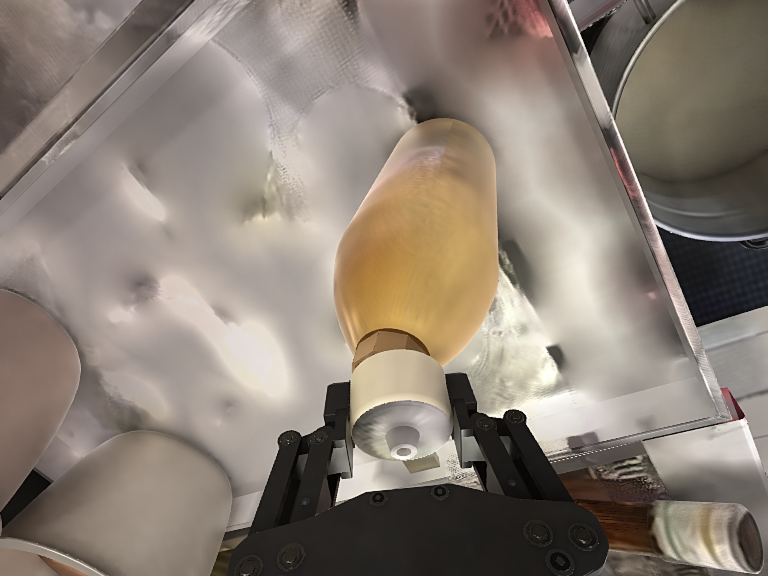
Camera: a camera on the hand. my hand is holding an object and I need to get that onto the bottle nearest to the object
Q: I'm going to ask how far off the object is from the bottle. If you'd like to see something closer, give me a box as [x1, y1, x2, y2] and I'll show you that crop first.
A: [320, 270, 540, 490]
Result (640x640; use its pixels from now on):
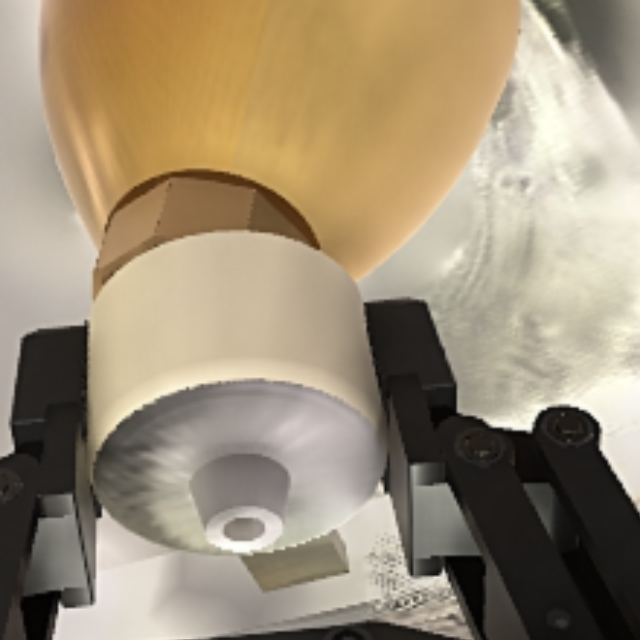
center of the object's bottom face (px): (226, 323)
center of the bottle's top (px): (194, 321)
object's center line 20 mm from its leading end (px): (236, 449)
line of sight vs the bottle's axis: 45 degrees
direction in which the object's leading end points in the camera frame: [-0.04, -0.60, 0.80]
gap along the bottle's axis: 5.8 mm
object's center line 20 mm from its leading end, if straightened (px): (200, 439)
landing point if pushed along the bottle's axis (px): (232, 293)
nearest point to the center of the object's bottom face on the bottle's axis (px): (187, 351)
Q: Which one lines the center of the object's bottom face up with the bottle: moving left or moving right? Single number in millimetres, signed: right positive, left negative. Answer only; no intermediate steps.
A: -4.3
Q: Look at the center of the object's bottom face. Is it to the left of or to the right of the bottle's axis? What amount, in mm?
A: 4.3 mm right
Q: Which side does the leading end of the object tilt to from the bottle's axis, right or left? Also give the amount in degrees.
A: 13 degrees left
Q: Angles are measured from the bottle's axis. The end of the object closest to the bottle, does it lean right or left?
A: It leans left.
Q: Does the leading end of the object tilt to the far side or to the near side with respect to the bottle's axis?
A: near side
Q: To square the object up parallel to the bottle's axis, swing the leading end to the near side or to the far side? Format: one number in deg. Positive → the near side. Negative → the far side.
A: -2
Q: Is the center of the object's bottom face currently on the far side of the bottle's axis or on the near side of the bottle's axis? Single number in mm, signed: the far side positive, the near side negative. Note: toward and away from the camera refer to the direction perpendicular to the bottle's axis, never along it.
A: -6.9
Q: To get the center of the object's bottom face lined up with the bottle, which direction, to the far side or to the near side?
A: far side
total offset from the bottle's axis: 8.1 mm
